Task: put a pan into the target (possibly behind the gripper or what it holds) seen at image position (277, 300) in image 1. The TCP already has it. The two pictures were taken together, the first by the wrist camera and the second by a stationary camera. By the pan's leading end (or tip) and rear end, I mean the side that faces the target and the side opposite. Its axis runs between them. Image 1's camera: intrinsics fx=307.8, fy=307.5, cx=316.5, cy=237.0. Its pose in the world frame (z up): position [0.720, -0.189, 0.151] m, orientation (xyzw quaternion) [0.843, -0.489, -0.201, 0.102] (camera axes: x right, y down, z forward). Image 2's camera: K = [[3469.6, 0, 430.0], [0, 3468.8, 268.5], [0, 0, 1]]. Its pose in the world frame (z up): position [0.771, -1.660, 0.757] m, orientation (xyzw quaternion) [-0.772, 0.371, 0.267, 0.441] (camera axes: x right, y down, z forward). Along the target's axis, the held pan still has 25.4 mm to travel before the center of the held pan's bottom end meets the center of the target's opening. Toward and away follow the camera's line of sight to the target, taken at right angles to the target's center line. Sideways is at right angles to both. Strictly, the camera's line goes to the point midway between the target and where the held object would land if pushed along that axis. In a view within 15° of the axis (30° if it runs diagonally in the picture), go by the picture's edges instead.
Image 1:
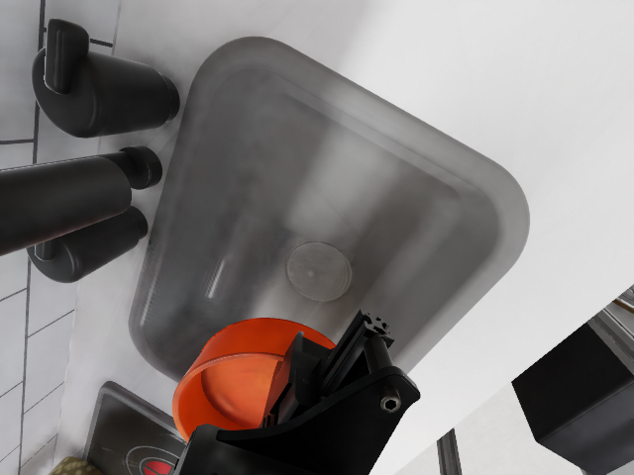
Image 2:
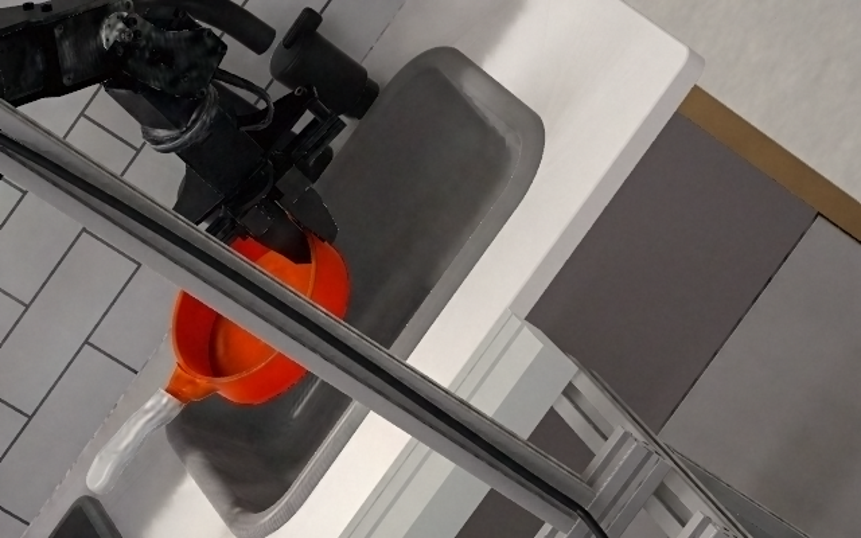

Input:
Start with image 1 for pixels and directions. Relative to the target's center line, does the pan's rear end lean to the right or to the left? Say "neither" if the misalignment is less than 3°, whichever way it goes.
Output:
right
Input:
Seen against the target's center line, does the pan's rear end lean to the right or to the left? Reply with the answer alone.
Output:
right
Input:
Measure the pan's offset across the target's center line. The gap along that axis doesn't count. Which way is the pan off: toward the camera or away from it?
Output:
Away from the camera, 30.1 mm.
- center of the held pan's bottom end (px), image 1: [272, 380]
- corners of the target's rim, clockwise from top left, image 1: [218, 36], [536, 215], [312, 457], [130, 348]
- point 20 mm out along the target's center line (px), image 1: [264, 321]
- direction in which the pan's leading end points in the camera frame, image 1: [0.02, -0.41, 0.91]
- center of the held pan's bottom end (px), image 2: [276, 320]
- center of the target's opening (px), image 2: [339, 281]
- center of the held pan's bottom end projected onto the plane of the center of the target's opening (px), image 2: [317, 346]
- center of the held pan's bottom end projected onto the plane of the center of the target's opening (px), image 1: [286, 348]
